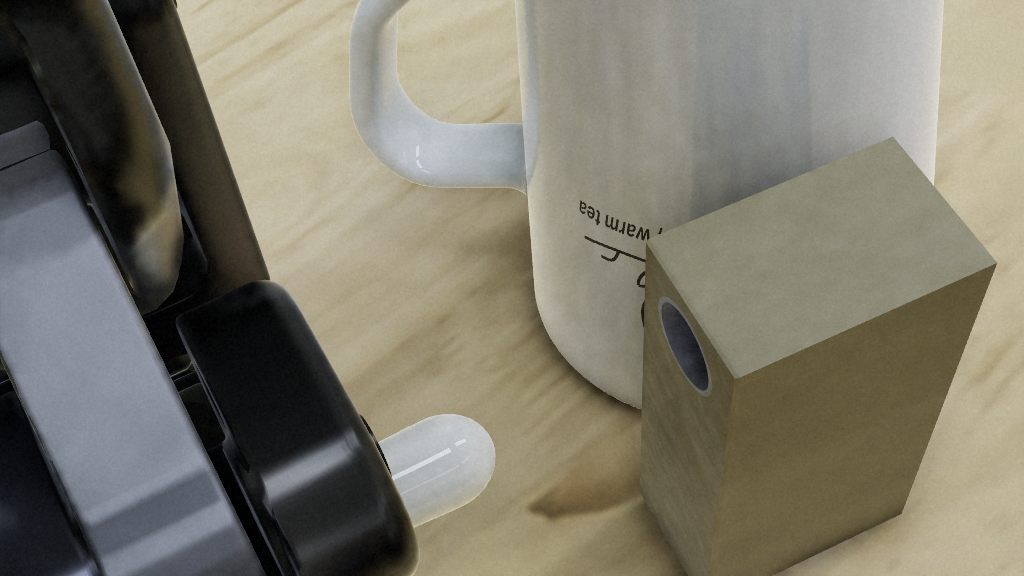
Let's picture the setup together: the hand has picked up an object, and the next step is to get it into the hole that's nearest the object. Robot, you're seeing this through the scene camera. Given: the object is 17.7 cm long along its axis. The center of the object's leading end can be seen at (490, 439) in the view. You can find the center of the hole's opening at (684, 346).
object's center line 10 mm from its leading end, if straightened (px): (426, 467)
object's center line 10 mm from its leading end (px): (428, 469)

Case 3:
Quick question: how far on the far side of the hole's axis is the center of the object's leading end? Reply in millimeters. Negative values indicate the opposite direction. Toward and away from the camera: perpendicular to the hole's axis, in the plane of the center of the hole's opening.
2.1

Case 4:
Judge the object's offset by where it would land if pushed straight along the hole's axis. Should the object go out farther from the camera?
No

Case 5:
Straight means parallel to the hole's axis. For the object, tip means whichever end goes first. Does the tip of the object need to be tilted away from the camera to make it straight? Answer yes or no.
no

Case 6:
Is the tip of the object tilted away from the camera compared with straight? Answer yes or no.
yes
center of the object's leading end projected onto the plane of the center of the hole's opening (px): (684, 355)
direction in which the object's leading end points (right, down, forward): [0.89, -0.39, 0.26]

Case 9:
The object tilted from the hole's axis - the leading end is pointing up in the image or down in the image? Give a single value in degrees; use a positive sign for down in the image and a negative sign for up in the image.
-1
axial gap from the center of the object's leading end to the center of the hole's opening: 31.4 mm
